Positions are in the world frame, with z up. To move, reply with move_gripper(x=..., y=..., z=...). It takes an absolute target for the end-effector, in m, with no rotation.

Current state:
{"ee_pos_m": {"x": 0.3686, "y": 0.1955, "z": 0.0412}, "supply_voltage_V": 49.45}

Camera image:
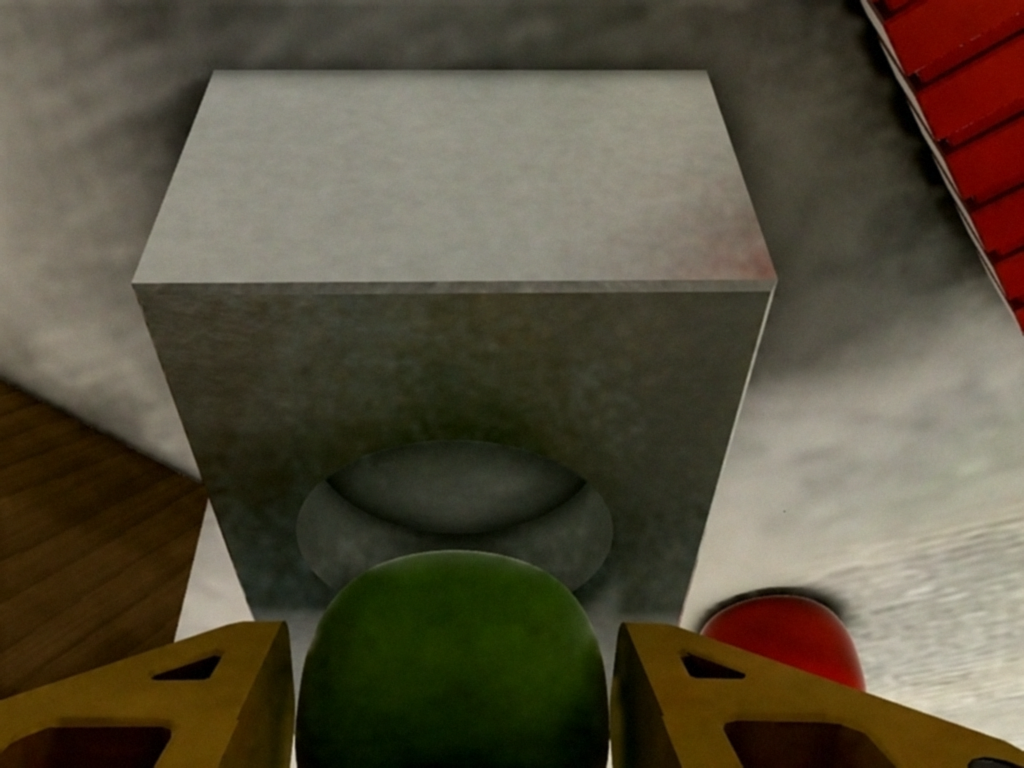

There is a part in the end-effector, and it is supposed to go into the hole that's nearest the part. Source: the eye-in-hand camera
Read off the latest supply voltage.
49.45 V
